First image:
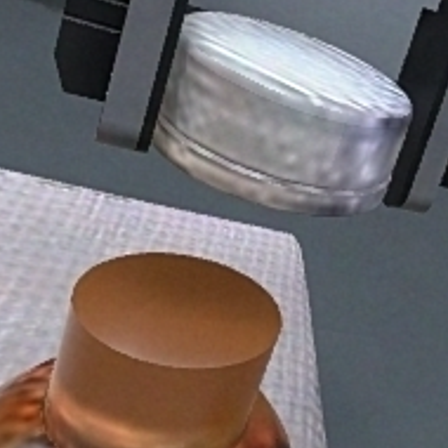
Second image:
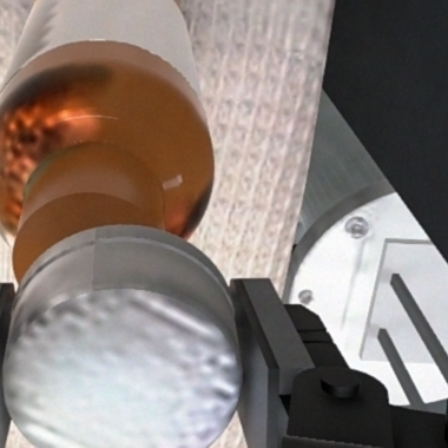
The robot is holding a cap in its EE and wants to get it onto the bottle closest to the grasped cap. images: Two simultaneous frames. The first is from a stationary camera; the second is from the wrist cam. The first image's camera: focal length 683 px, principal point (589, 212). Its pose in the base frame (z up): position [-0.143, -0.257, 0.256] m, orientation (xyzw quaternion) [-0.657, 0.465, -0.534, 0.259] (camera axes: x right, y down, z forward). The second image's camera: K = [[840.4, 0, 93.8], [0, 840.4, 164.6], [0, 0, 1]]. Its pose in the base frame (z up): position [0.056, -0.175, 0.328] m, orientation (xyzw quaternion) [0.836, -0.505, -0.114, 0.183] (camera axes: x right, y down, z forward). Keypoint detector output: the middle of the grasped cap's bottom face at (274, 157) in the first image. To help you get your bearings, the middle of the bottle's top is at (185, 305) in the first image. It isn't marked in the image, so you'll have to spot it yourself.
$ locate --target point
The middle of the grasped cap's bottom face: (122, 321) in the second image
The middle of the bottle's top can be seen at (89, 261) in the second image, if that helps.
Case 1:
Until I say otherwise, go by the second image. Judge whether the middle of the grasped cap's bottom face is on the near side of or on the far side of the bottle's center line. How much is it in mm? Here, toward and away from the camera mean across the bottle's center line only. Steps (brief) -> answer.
The second image: leading end at (122, 321), bottle at (89, 261)
The first image: leading end at (274, 157), bottle at (185, 305)
Let g be the gap along the axis, d the offset away from the second image's camera, and s the offset to the right in the second image
s ≈ 6.5 mm
In the second image it looks 10.8 mm out along the axis: 0.52 g + 0.85 d - 0.03 s = 10.8
In the first image it looks 28.9 mm out along the axis: 0.81 g - 0.58 d + 0.1 s = 28.9
Solving: g = 30.7 mm, d = -5.8 mm
Final answer: near side, 5.8 mm

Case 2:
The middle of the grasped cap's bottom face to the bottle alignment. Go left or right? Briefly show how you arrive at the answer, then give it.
Leading end at (122, 321), bottle at (89, 261)
Gap along the axis ≈ 30.7 mm
Pushed straight on, it lands at (119, 238)
Its miss has a component of 30.0 px right
Scale that way ≈ 4.59 px/mm
Offset = 30.0 / 4.59 = 6.5 mm
Final answer: left

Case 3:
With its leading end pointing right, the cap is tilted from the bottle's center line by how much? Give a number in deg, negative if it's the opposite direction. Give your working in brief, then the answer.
Leading end at (122, 321)
10 mm back along its center line: (123, 355)
If it were straight, that would be at (124, 355)
The difference has a component of 0.4 px left
At about 5.8 px/mm, that's 0.4 / 5.8 = 0.1 mm
Its rear end leans asin(0.1 / 10) = 1° that way, so its leading end points right
Final answer: 1
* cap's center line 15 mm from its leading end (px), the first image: (301, 83)
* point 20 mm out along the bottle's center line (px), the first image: (218, 214)
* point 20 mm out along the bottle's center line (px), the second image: (88, 314)
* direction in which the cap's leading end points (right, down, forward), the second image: [0.01, -0.41, 0.91]
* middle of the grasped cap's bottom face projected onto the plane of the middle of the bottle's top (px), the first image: (223, 292)

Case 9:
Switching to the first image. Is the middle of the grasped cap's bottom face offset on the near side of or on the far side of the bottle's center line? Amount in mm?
far side, 7.0 mm

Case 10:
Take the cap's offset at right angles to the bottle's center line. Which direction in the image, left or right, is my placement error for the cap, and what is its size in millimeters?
Right, 5.3 mm

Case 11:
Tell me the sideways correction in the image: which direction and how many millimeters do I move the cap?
Left, 5.3 mm

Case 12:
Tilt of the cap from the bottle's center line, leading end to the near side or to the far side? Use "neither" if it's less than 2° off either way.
neither
